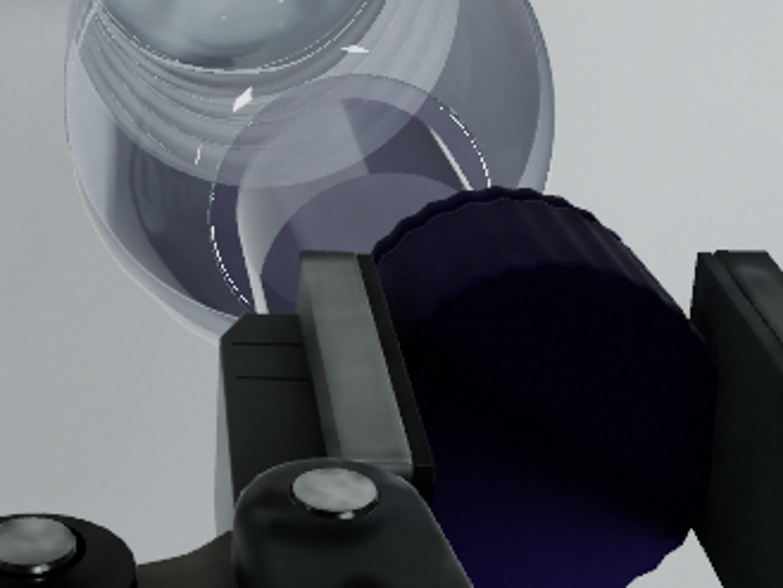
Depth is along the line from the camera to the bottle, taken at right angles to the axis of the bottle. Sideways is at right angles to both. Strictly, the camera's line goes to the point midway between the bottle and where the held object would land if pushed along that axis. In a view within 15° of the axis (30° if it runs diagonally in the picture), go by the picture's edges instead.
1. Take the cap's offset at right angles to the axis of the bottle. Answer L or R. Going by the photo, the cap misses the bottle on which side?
R
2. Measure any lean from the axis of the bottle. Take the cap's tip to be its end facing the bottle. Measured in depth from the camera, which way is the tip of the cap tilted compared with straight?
Away from the camera
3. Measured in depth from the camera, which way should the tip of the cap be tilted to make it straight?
Toward the camera
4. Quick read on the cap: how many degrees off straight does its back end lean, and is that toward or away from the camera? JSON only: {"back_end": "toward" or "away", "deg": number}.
{"back_end": "toward", "deg": 4}
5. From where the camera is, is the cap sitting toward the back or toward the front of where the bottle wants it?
back
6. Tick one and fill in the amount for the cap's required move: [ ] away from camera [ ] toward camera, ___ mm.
Toward camera, 5.4 mm
